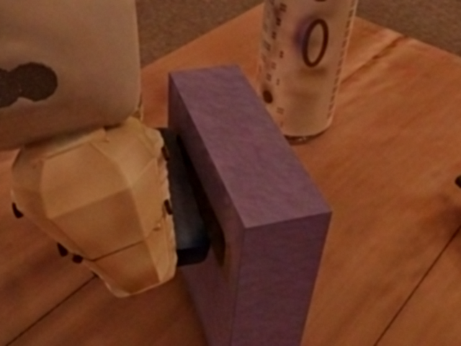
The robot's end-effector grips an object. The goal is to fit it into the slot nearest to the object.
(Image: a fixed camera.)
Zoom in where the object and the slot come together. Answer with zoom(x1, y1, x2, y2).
zoom(40, 80, 290, 330)
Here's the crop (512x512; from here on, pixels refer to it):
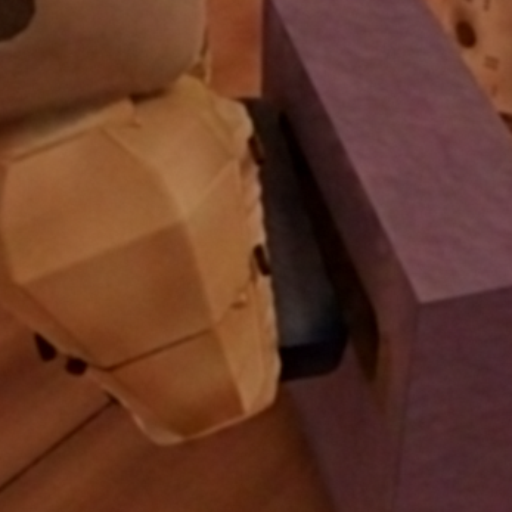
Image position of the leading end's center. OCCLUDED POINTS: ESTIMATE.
(306, 226)
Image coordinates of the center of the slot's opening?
(323, 237)
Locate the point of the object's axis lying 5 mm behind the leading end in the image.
(287, 228)
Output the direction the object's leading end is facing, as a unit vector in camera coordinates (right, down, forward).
[0.93, -0.10, 0.34]
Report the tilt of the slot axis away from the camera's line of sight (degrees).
76
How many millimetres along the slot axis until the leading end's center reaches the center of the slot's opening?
3.3 mm
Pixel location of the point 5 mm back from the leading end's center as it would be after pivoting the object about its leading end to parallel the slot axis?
(287, 229)
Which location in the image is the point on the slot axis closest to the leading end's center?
(310, 240)
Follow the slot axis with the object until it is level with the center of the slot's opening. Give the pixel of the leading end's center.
(319, 224)
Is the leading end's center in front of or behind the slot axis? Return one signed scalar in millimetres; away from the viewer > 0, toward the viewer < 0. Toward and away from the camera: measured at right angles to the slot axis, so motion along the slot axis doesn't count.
2.1
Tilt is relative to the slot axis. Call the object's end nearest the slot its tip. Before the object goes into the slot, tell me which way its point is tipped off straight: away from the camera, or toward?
Away
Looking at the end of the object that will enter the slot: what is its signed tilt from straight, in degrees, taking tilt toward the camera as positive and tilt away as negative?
-3°
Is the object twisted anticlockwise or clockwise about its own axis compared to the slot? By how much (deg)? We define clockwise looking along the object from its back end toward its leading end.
11 degrees clockwise
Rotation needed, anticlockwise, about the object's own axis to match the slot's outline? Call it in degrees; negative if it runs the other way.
11
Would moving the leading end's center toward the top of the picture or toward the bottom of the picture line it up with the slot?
down
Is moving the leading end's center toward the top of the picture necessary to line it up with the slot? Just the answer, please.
no
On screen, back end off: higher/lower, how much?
Higher, 3°
